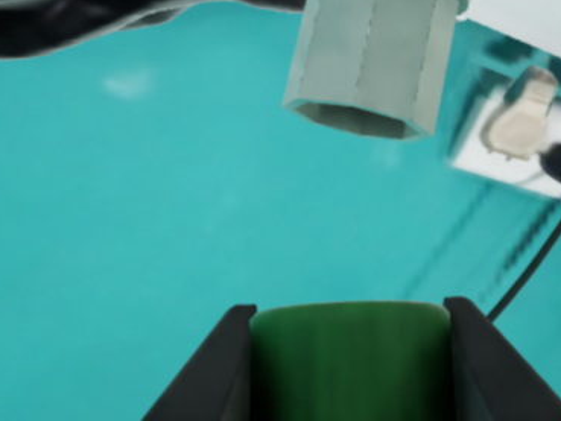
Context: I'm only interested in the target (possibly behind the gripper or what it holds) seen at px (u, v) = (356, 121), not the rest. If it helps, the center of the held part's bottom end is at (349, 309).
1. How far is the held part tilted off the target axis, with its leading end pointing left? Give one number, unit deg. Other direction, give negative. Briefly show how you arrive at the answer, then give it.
Leading end at (349, 309)
10 mm back along its center line: (352, 403)
If it were straight, that would be at (330, 401)
The difference has a component of 21.5 px right
At about 9.1 px/mm, that's 21.5 / 9.1 = 2.4 mm
Its tail end leans asin(2.4 / 10) = 14° that way, so its leading end points left
Answer: 14

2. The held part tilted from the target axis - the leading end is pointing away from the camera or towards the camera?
Away

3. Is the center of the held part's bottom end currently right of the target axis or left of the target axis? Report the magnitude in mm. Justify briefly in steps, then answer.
Leading end at (349, 309), target at (356, 121)
Gap along the axis ≈ 20.7 mm
Pushed straight on, it lands at (385, 132)
Its miss has a component of 30.5 px right
Scale that way ≈ 8.5 px/mm
Offset = 30.5 / 8.5 = 3.6 mm
Answer: 3.6 mm right

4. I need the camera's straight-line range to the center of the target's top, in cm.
11.0 cm

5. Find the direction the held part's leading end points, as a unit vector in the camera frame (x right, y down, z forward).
[-0.04, -0.94, 0.34]

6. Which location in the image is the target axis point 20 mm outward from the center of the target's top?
(319, 295)
